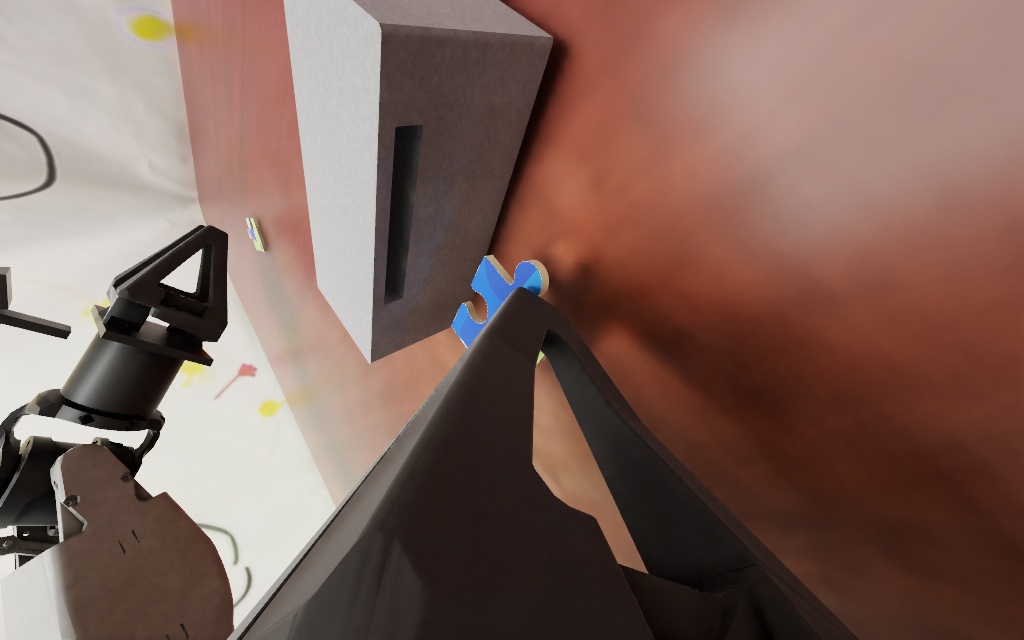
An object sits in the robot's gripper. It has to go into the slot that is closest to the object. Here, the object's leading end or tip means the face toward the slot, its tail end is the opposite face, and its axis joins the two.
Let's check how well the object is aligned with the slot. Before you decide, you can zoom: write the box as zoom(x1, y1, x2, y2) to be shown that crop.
zoom(240, 40, 610, 410)
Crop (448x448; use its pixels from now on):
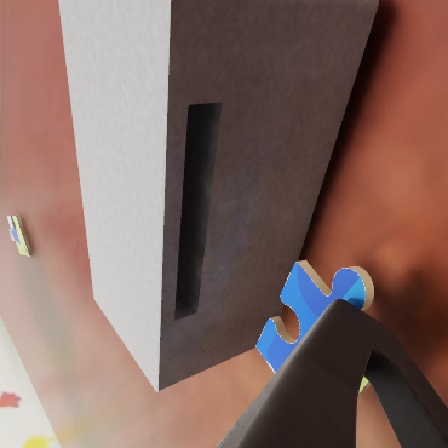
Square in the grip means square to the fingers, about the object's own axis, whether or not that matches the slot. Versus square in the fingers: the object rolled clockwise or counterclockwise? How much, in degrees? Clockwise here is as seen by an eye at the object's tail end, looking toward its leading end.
15° counterclockwise
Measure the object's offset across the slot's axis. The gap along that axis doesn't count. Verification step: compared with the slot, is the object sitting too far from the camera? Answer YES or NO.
YES
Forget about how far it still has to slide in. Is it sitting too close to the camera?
No
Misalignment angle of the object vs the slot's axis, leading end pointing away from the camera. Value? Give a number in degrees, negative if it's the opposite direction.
0
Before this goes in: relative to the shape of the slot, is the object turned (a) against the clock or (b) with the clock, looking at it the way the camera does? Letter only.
b
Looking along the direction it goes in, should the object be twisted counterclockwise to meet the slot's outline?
Yes.
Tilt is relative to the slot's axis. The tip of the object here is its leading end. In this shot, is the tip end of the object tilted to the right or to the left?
It's tilted to the right.
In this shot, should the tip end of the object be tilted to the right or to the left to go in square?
It should be tilted to the left.
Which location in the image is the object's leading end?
(278, 305)
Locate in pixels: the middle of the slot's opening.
(193, 231)
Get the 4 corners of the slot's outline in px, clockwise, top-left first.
(188, 105), (222, 102), (197, 312), (174, 321)
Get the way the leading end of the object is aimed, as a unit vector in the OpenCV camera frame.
[-0.58, -0.74, 0.35]
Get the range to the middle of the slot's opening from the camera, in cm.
10.3 cm
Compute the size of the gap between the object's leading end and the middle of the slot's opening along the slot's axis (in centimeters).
1.42
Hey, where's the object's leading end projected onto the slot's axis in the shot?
(232, 277)
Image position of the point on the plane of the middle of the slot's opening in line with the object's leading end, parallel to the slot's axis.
(244, 266)
